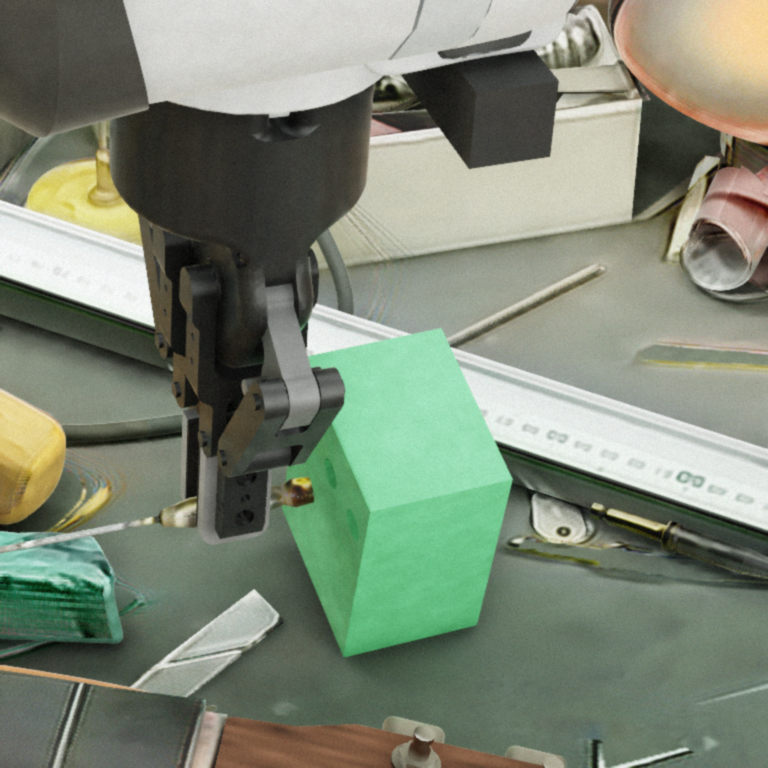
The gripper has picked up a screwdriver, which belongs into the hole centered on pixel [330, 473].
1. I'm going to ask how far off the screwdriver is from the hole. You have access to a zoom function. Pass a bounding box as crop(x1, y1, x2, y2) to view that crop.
crop(260, 430, 360, 530)
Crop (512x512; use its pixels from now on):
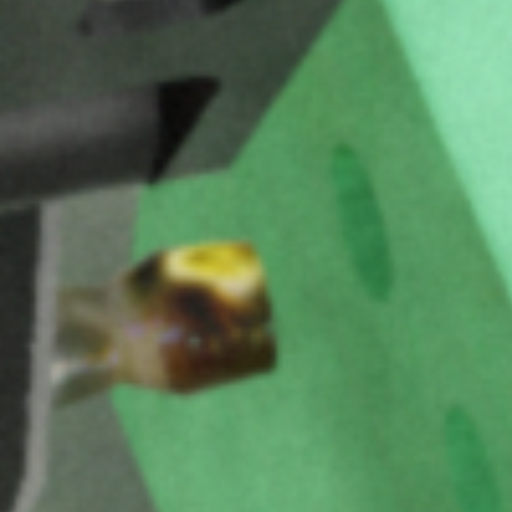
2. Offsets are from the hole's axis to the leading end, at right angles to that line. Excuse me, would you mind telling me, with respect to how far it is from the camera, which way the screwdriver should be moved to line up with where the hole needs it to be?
Nearer the camera
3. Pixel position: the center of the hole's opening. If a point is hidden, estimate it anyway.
[362, 223]
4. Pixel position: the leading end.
[269, 303]
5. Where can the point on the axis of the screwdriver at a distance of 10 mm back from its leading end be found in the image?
[118, 332]
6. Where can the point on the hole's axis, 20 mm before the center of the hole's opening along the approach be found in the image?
[57, 291]
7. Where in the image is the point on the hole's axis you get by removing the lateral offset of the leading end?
[288, 239]
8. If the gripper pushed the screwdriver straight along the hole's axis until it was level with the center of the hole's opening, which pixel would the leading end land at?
[343, 286]
